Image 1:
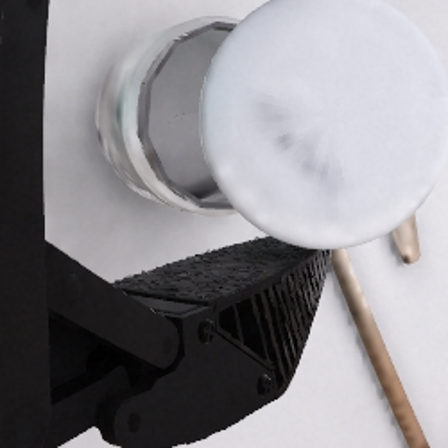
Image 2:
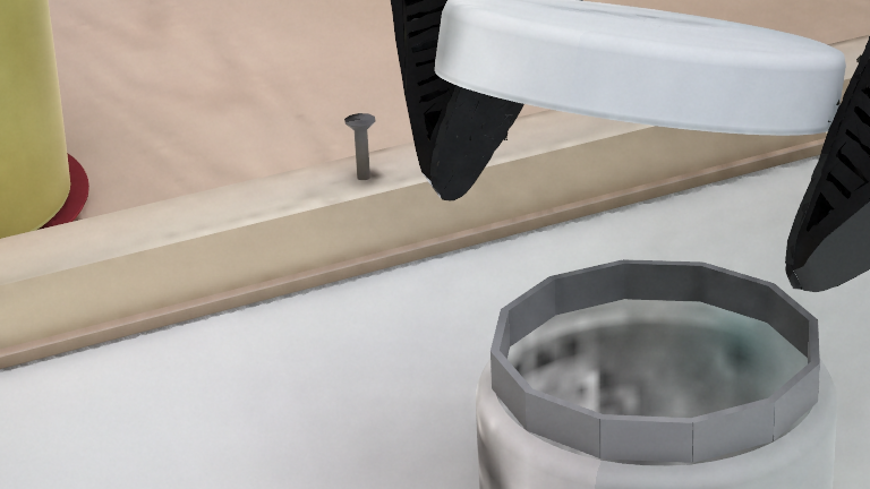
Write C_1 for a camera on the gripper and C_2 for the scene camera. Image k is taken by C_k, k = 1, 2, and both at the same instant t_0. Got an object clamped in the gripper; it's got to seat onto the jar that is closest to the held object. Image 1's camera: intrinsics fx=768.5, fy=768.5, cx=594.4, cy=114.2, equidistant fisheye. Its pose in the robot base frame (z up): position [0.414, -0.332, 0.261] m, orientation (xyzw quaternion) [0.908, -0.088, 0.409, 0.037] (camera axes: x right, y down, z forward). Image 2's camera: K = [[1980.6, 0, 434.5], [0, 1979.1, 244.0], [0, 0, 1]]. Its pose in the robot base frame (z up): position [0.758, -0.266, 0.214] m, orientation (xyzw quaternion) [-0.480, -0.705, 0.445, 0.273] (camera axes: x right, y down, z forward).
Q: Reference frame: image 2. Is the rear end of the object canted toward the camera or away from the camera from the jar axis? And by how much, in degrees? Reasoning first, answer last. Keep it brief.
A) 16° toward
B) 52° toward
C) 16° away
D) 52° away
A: If it were straight, the object would be seen about 67° from end-on
It's seen about 83° from end-on
Its rear end leans 83 - 67 = 16° away from the camera, so its leading end points toward the camera
So: C

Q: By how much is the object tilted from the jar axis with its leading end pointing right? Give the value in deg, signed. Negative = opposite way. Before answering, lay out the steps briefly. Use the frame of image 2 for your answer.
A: Leading end at (634, 95)
10 mm back along its center line: (643, 28)
If it were straight, that would be at (634, 32)
The difference has a component of 9.5 px right
At about 6.89 px/mm, that's 9.5 / 6.89 = 1.4 mm
Its rear end leans asin(1.4 / 10) = 8° that way, so its leading end points left
So: -8

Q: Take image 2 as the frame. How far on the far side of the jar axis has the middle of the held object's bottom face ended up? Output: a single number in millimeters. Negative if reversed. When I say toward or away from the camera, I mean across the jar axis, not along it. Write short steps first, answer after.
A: Image 2: leading end at (634, 95), jar at (655, 334)
Image 1: leading end at (323, 118), jar at (231, 116)
Let g be the gap along the axis, d the offset away from image 2's camera, and s the offset to the right in image 2
s ≈ -3.5 mm
In image 2 it looks 35.3 mm out along the axis: 0.87 g + 0.5 d = 35.3
In image 1 it looks 22.0 mm out along the axis: 0.36 g - 0.82 d - 0.44 s = 22.0
Solving: g = 43.9 mm, d = -5.7 mm
So: -5.7
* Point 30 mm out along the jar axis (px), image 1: (274, 116)
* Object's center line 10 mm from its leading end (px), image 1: (331, 118)
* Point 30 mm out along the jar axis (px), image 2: (657, 164)
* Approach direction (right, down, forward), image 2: [0.04, 0.89, 0.45]
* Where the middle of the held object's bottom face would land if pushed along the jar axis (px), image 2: (633, 351)
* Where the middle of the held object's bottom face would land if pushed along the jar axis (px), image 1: (252, 118)

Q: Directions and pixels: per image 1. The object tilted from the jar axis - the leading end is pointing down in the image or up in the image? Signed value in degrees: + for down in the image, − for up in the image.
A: 0

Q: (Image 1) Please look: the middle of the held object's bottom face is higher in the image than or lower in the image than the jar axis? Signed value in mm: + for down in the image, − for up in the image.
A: 0.5

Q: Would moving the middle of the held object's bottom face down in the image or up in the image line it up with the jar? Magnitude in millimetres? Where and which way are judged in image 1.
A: Up, 0.5 mm
